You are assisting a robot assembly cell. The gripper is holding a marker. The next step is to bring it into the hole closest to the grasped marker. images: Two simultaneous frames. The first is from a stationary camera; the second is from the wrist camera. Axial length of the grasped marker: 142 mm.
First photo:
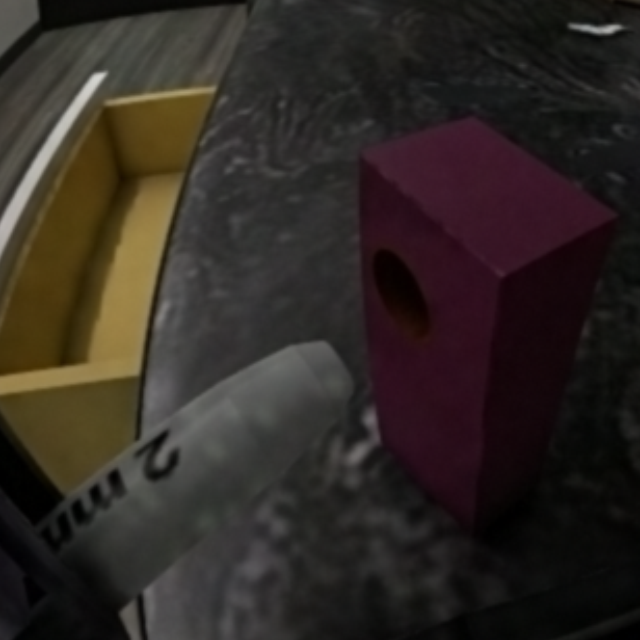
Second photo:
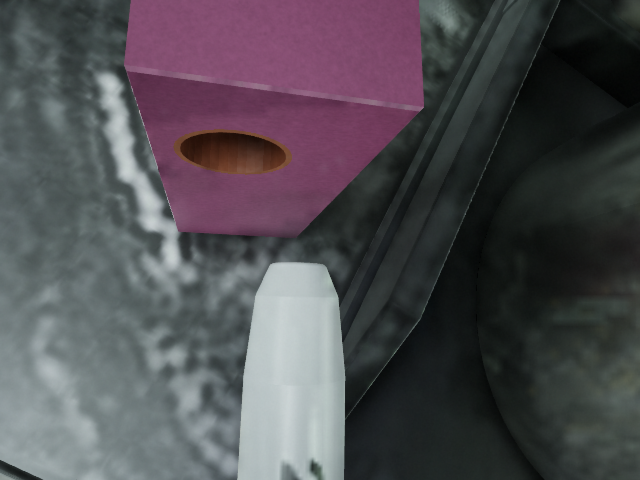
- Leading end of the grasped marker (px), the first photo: (339, 364)
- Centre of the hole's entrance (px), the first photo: (399, 294)
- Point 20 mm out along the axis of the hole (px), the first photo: (323, 337)
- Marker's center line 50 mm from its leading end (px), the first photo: (126, 530)
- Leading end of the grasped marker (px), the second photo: (297, 263)
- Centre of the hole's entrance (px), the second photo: (234, 154)
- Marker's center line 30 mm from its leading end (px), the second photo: (294, 427)
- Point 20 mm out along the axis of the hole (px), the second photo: (229, 248)
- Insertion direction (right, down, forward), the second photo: [0.00, -0.98, 0.20]
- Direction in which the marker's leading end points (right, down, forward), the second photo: [0.01, -0.99, 0.12]
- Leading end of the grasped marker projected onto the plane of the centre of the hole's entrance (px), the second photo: (299, 149)
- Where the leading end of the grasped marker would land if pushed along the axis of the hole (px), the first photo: (435, 308)

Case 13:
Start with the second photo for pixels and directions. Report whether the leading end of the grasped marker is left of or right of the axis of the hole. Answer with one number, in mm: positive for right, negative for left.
13.3

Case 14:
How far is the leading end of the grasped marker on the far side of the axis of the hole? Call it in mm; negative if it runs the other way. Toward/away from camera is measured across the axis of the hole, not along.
-4.7

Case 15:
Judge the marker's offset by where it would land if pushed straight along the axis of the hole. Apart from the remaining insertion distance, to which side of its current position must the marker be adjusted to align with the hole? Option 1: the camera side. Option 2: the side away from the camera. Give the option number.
2

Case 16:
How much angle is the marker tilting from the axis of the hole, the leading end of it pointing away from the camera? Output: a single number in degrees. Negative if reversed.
-5

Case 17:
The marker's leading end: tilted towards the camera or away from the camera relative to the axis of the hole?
Towards
